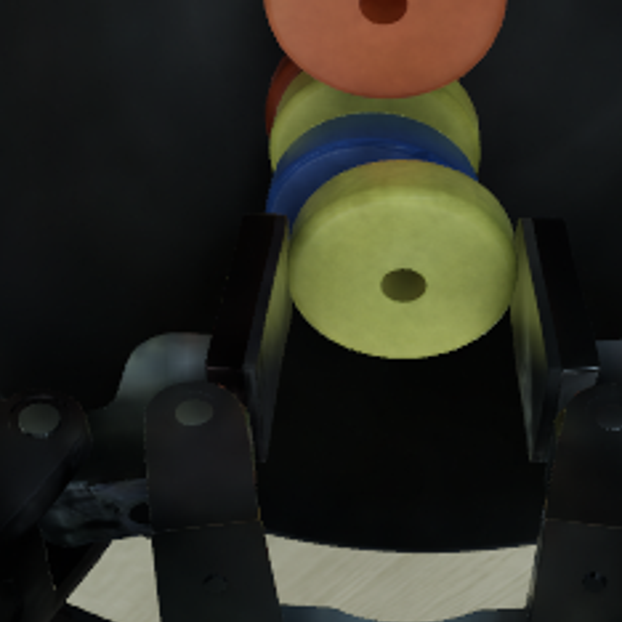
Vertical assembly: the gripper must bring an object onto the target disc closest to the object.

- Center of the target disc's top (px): (372, 231)
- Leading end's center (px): (402, 244)
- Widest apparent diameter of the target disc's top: 217 px
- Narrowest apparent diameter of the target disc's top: 164 px
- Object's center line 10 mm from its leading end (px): (402, 283)
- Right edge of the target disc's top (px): (480, 238)
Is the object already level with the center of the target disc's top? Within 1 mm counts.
No
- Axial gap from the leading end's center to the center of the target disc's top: 5.0 mm
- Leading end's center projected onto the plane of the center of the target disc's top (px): (403, 225)
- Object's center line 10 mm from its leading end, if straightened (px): (400, 284)
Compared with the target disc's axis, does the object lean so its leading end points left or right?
Left
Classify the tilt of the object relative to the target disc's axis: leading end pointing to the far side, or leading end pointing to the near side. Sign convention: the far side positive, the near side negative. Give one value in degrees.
1
